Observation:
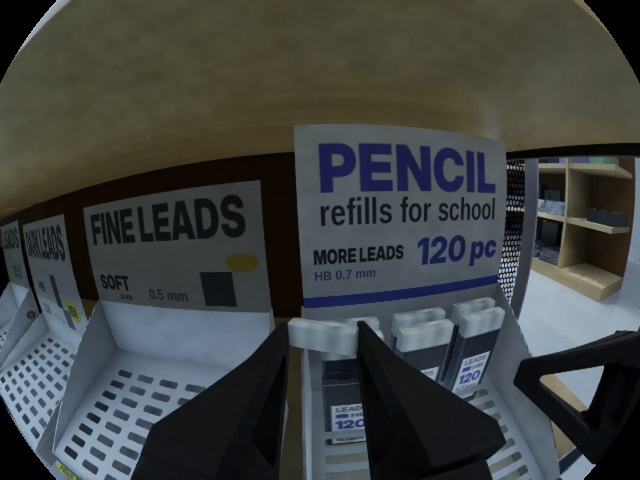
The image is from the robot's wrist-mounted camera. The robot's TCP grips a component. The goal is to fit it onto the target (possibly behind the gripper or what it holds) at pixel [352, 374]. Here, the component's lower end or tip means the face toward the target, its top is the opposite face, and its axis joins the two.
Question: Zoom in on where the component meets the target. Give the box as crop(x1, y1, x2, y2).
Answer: crop(230, 230, 440, 440)
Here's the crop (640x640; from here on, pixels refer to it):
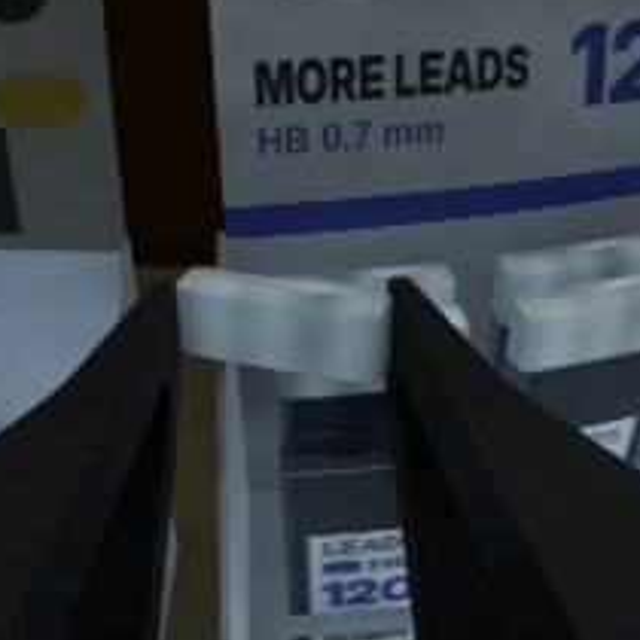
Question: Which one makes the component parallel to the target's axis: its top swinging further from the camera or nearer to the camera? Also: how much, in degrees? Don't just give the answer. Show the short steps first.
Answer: If it were straight, the component would be seen about 53° from end-on
It's seen about 57° from end-on
Its top leans 57 - 53 = 4° further from the camera, so its lower end points nearer to the camera
So: 4° nearer
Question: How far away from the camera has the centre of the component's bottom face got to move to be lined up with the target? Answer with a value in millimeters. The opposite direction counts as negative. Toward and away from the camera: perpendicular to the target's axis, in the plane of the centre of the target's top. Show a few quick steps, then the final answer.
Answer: Lower end at (282, 357), target at (374, 441)
Gap along the axis ≈ 19.4 mm
Pushed straight on, it lands at (285, 446)
Its miss has a component of 4.1 px nearer to the camera
Scale that way ≈ 4.03 px/mm
Offset = 4.1 / 4.03 = 1.0 mm
So: 1.0
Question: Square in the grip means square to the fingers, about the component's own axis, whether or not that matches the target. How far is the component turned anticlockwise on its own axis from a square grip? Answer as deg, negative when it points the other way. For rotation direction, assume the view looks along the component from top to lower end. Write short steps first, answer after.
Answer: Across its lower end, its midline runs from (186, 339) to (386, 371)
Square in the fingers, that would run from (177, 357) to (387, 352)
So it's rolled about 19° clockwise
So: -19
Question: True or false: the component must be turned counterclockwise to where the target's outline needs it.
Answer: True
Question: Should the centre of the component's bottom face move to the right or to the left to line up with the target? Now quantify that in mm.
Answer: 14.5 mm right
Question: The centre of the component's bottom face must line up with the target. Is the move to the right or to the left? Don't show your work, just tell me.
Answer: right
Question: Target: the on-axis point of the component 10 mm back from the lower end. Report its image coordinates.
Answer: (280, 300)
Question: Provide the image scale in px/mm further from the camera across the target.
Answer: 4.0
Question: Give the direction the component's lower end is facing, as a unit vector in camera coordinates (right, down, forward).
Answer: [0.02, 0.99, 0.14]
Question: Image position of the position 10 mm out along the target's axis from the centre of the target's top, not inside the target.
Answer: (376, 397)
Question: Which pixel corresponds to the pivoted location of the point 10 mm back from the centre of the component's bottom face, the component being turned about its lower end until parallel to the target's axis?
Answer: (280, 303)
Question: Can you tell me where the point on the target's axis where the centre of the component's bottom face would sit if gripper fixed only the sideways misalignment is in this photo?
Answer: (378, 351)
